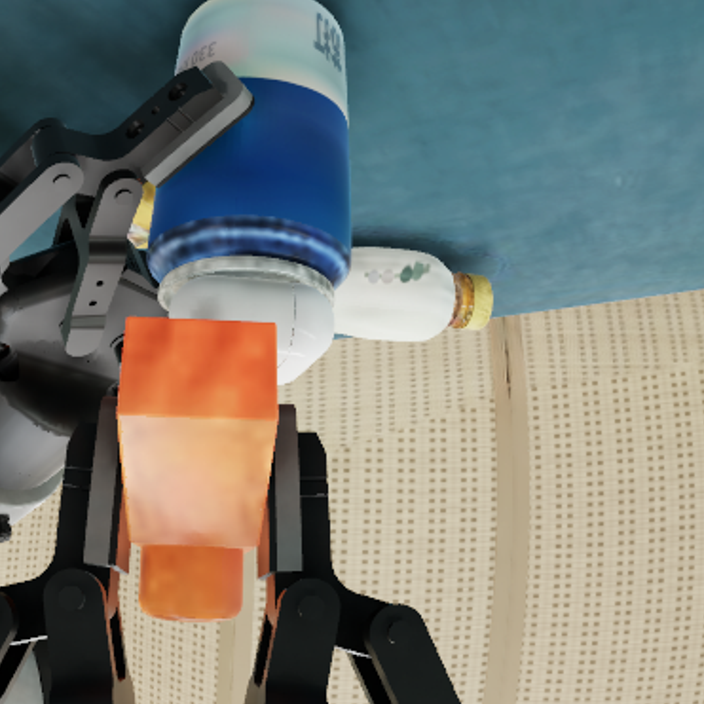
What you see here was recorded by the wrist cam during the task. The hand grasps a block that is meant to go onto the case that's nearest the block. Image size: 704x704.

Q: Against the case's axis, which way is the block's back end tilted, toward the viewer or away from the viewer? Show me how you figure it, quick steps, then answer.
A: If it were straight, the block would be seen about 77° from end-on
It's seen about 69° from end-on
Its back end leans 77 - 69 = 8° toward the viewer, so its leading end points away from the viewer
Answer: toward
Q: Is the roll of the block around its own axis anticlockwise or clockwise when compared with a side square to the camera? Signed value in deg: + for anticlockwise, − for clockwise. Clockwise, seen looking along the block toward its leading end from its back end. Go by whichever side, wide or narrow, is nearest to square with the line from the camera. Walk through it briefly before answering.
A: Across its leading end, its midline runs from [140, 372] to [260, 377]
Square to the camera, that would run from [140, 372] to [260, 377]
So it's rolled about 0°
Answer: 0
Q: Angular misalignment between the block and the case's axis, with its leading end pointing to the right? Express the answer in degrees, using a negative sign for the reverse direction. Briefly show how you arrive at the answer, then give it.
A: Leading end at [200, 375]
50 mm back along its center line: [192, 584]
If it were straight, that would be at [189, 582]
The difference has a component of 4.5 px to the right
At about 4.38 px/mm, that's 4.5 / 4.38 = 1.0 mm
Its back end leans asin(1.0 / 50) = 1° that way, so its leading end points to the left
Answer: -1
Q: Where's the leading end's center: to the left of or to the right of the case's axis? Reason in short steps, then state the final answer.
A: Leading end at [200, 375], case at [243, 371]
Gap along the axis ≈ 7.2 mm
Pushed straight on, it lands at [201, 346]
Its miss has a component of 42.9 px to the left
Scale that way ≈ 3.73 px/mm
Offset = 42.9 / 3.73 = 11.5 mm
Answer: left
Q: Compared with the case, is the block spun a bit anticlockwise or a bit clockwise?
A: anticlockwise
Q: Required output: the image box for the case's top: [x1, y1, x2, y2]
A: [182, 348, 319, 388]
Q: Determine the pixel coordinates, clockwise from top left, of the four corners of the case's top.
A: [188, 348], [319, 357], [285, 388], [182, 381]
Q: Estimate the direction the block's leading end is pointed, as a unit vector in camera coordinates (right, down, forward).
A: [0.02, -0.92, 0.38]
